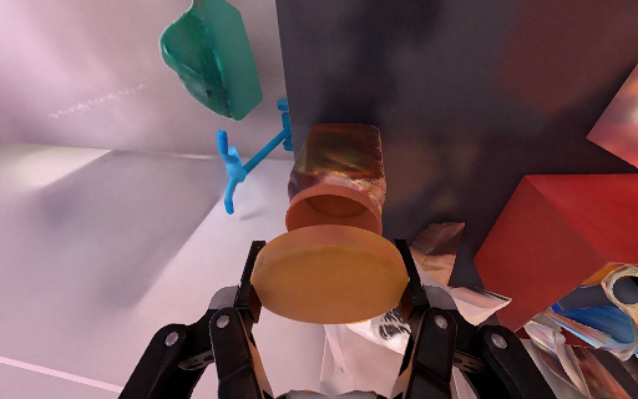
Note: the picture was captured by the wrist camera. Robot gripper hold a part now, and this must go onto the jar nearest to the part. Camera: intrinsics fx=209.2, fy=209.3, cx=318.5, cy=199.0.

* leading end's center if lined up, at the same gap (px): (322, 288)
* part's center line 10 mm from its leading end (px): (328, 292)
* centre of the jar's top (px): (331, 229)
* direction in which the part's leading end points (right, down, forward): [0.01, -0.64, 0.77]
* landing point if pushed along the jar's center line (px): (337, 213)
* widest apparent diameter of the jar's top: 98 px
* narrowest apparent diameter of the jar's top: 64 px
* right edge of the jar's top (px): (380, 237)
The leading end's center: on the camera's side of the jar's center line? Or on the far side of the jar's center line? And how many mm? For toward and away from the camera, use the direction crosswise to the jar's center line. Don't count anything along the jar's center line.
camera's side, 18 mm
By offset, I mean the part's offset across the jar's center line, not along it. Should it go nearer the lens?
No
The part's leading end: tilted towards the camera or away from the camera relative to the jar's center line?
away
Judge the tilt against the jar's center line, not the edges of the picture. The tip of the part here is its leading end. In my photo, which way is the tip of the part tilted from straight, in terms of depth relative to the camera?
Away from the camera
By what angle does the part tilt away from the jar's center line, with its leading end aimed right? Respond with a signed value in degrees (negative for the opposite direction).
-9
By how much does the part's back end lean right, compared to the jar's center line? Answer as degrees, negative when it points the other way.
9
